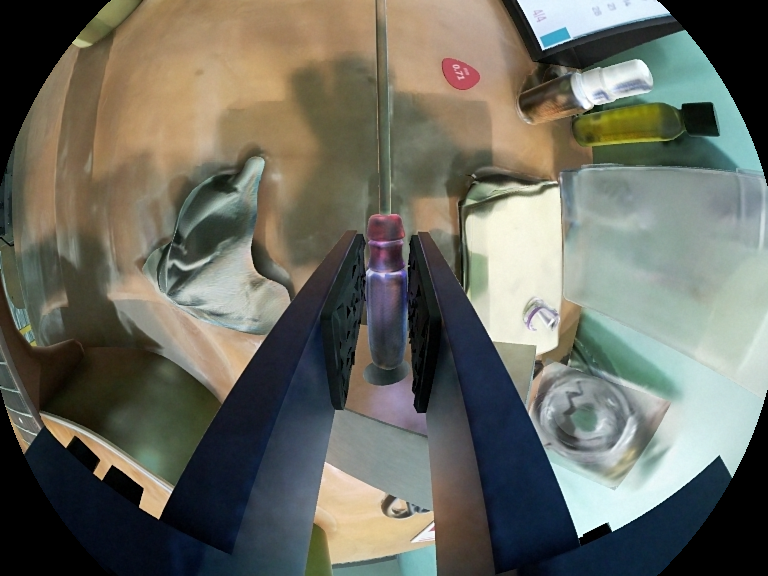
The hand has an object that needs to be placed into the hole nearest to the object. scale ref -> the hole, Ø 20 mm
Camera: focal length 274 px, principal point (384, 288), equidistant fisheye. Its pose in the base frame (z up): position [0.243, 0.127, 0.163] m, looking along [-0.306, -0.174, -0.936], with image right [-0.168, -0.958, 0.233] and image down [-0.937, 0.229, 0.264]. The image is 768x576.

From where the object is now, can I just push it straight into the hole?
No. Swing the object's back end 8.2 degrees to the left and 3.4 degrees further from the camera, pivoting on its leading end. Shift the object 2.7 mm further from the camera. Then push it straight in.
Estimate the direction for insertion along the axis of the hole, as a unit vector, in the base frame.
[-1.00, 0.00, 0.00]
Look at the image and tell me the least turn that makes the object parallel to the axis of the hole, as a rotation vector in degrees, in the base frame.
[0, 4, 8]
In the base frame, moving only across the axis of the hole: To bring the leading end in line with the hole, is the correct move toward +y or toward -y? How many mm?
+y, 0.9 mm
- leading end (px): (387, 362)
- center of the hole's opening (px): (386, 370)
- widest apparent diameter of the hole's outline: 48 px
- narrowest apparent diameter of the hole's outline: 27 px
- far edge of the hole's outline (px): (384, 358)
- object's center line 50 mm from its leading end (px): (385, 235)
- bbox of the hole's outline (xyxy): [362, 357, 410, 385]
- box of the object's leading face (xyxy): [372, 353, 403, 371]
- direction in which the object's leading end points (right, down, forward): [0.02, 0.94, 0.35]
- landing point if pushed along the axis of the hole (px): (390, 373)
